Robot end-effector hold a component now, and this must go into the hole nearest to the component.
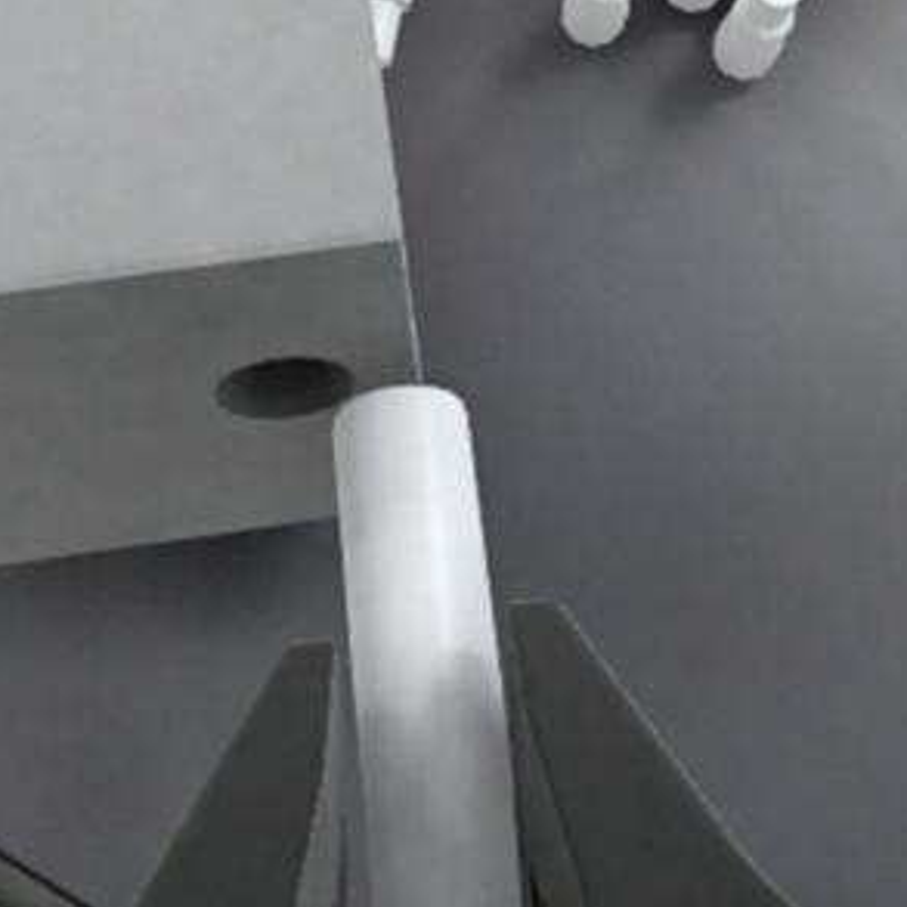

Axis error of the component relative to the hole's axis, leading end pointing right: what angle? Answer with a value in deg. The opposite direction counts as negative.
1

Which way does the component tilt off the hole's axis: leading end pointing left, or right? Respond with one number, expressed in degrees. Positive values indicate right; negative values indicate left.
1

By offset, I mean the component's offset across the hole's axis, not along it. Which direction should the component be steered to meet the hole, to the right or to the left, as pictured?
It should be steered to the left.

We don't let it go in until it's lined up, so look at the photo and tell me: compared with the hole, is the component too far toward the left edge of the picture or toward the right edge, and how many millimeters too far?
Toward the right edge, 7.8 mm

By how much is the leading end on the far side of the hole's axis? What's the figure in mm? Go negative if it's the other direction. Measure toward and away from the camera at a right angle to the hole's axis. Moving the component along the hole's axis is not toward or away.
0.2

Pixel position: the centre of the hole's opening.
(285, 389)

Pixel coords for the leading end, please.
(399, 413)

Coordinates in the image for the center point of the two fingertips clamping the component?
(423, 700)

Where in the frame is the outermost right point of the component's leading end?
(466, 406)

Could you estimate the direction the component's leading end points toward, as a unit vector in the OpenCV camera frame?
[-0.12, -0.83, 0.54]

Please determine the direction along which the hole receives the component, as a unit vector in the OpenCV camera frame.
[-0.14, -0.83, 0.54]

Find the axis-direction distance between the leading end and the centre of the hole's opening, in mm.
2.9

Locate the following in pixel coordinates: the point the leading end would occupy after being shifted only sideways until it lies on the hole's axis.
(288, 426)

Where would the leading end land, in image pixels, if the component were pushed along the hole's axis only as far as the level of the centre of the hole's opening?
(394, 377)

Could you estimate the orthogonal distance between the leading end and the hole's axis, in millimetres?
7.8
